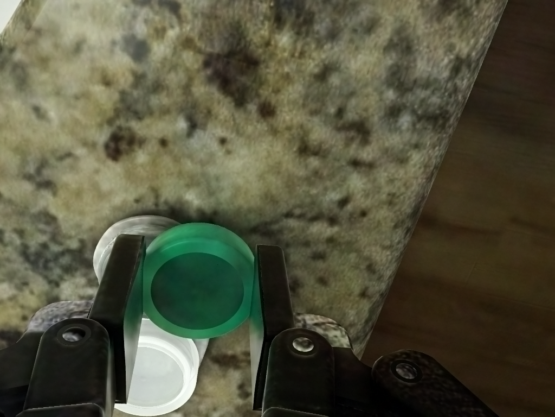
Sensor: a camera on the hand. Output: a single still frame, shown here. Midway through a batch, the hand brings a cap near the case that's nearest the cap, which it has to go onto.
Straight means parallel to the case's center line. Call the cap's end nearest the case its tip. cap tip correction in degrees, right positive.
3
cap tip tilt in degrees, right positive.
-3
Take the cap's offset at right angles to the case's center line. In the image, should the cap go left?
Yes
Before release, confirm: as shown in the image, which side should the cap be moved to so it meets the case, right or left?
Left
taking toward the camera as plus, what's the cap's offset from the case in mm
+7.0 mm
